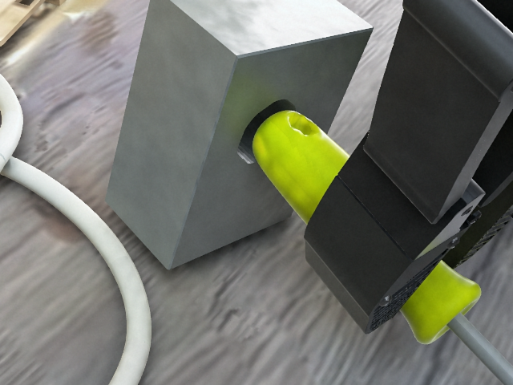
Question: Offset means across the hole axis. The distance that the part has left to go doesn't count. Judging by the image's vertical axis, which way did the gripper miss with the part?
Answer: Up
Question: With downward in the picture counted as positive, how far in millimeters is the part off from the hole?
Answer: -1.9 mm
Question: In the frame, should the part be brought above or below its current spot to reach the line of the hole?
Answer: Below
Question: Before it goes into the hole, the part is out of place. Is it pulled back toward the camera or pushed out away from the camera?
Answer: Pulled back
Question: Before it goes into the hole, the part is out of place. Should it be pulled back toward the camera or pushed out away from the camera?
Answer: Pushed out
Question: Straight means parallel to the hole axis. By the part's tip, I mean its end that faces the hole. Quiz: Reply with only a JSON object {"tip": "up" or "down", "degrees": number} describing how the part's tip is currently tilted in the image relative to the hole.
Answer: {"tip": "up", "degrees": 5}
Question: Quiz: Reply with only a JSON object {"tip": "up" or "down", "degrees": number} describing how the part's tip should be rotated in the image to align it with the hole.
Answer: {"tip": "down", "degrees": 5}
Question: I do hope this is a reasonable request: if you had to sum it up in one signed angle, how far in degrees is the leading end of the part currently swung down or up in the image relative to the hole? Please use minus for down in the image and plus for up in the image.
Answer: +5°
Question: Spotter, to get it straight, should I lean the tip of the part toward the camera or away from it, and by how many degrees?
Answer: Away from the camera, 4°
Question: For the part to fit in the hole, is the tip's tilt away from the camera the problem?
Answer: No
